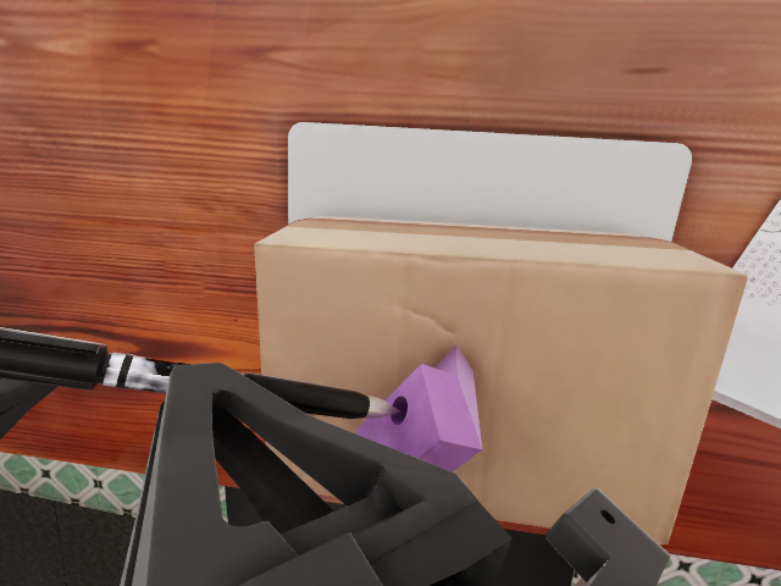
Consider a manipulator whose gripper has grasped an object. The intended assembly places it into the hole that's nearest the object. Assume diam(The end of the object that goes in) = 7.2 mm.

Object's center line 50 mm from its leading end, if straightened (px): (271, 379)
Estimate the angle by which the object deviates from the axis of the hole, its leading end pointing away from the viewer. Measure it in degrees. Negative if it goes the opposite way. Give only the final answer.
-3
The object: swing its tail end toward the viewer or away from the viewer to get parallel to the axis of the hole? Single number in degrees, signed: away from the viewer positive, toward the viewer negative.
-3
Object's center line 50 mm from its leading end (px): (265, 392)
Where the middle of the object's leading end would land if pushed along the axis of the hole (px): (404, 412)
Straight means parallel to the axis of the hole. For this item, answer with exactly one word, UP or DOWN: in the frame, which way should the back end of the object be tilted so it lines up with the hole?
UP
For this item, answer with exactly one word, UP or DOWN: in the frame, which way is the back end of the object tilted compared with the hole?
DOWN
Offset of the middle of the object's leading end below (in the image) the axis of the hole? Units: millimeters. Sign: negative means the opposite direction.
0.3
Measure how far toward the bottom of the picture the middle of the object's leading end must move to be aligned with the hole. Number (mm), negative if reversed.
-0.3
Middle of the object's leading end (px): (400, 411)
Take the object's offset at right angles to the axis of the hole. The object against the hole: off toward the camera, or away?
toward the camera
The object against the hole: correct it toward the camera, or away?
away
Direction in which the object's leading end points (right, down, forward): [0.87, 0.25, 0.44]
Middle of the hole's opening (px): (399, 410)
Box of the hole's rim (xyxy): [390, 396, 407, 424]
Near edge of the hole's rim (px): (407, 412)
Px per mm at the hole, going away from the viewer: 1.5
